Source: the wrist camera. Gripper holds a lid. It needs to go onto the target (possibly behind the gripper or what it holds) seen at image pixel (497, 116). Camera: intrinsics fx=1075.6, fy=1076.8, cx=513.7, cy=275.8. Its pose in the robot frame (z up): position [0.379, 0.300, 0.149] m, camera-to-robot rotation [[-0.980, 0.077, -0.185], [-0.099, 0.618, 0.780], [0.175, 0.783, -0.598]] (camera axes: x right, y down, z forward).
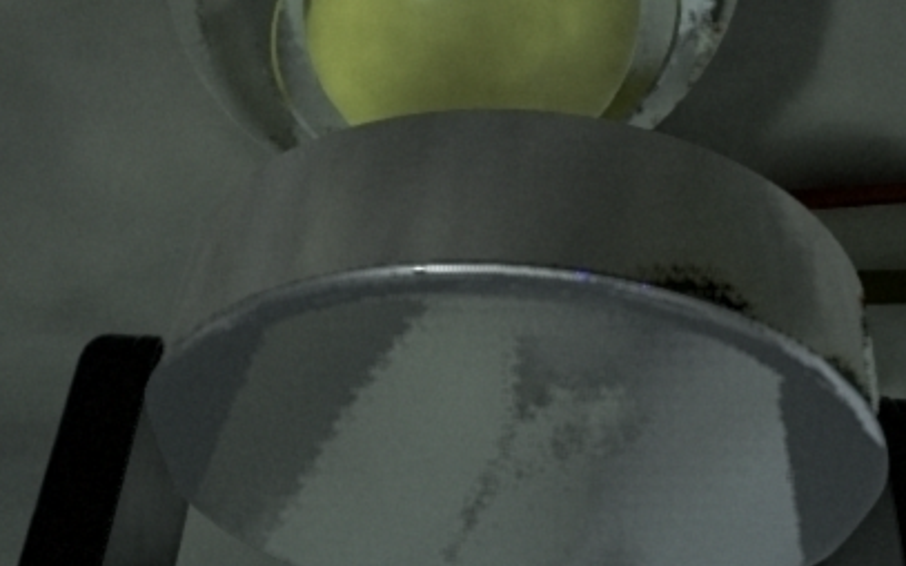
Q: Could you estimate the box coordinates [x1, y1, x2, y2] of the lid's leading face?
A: [185, 108, 867, 495]

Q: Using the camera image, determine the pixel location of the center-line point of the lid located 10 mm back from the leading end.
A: x=513, y=443

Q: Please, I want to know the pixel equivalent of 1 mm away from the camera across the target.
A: 6.2

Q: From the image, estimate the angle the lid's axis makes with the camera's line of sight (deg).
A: 57

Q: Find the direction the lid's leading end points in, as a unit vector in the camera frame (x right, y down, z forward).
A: [0.07, -0.80, 0.60]

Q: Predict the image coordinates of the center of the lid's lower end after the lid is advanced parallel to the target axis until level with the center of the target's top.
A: x=468, y=106

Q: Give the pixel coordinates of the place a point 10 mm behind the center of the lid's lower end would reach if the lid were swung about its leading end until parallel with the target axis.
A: x=541, y=441

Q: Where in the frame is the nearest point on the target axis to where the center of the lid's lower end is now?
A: x=555, y=357

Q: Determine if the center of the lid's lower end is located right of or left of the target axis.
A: Left

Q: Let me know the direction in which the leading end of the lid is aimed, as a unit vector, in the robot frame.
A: [-0.25, -0.03, -0.97]

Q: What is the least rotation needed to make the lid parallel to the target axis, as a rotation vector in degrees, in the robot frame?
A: [2, -14, 0]

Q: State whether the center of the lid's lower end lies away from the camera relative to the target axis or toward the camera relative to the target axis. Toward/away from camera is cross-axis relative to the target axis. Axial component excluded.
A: Toward

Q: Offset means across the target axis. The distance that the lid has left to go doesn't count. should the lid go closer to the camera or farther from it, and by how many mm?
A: farther from the camera, 3 mm

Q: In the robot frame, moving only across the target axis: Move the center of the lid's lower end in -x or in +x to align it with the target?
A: -x

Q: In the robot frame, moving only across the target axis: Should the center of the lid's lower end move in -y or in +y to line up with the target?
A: +y
